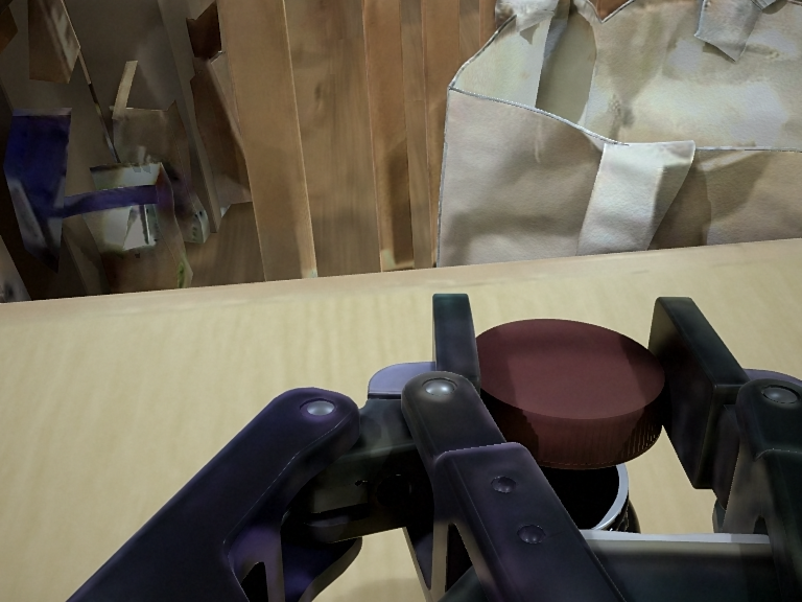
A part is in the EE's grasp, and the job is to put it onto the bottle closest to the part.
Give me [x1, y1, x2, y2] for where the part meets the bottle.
[380, 182, 800, 602]
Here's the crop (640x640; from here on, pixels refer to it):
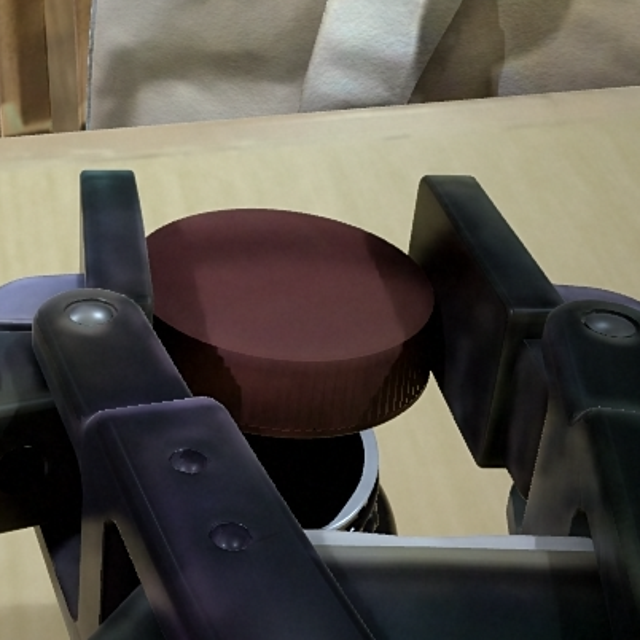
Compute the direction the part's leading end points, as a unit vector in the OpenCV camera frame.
[-0.01, 0.90, 0.43]
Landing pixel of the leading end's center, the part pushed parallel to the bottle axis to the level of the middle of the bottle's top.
x=257, y=456
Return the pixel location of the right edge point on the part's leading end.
x=430, y=365
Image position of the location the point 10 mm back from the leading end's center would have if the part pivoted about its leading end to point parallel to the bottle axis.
x=276, y=293
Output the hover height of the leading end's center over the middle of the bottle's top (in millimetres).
25.6
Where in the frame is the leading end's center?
x=270, y=343
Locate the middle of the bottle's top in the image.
x=260, y=441
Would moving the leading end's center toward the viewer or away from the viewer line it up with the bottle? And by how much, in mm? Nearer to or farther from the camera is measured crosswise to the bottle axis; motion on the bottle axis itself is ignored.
2.9 mm away
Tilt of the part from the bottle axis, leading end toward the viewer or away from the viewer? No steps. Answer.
toward
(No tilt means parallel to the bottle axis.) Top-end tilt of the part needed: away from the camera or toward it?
The top end needs tilting 16° toward the camera.
